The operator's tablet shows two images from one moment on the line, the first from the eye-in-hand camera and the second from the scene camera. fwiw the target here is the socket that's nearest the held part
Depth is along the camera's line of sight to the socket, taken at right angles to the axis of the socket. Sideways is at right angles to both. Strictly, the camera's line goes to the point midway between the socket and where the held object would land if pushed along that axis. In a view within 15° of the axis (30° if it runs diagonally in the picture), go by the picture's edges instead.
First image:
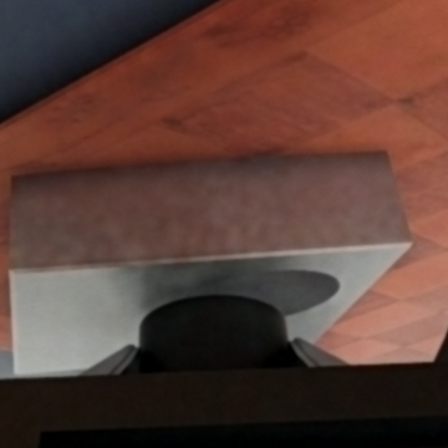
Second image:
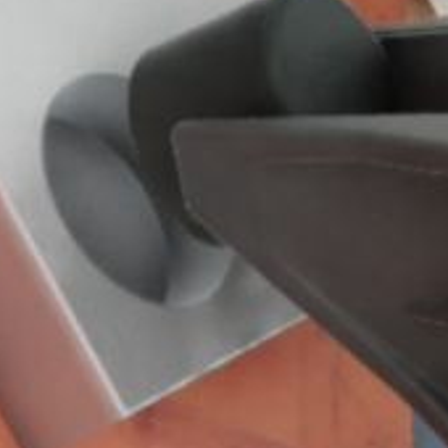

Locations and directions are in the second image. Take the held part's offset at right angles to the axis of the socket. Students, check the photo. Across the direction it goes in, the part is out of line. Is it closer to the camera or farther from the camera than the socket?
Farther

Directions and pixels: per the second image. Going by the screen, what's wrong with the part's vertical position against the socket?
It's high

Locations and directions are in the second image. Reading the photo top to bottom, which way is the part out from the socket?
Toward the top

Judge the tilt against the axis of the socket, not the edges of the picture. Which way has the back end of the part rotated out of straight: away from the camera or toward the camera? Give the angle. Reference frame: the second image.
Away from the camera, 6°

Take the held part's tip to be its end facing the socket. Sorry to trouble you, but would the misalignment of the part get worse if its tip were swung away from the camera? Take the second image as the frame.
No

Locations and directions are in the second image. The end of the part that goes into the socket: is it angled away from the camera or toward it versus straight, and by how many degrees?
Toward the camera, 6°

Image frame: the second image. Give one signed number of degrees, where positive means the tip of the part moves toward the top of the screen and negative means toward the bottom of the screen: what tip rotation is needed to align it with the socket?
-8
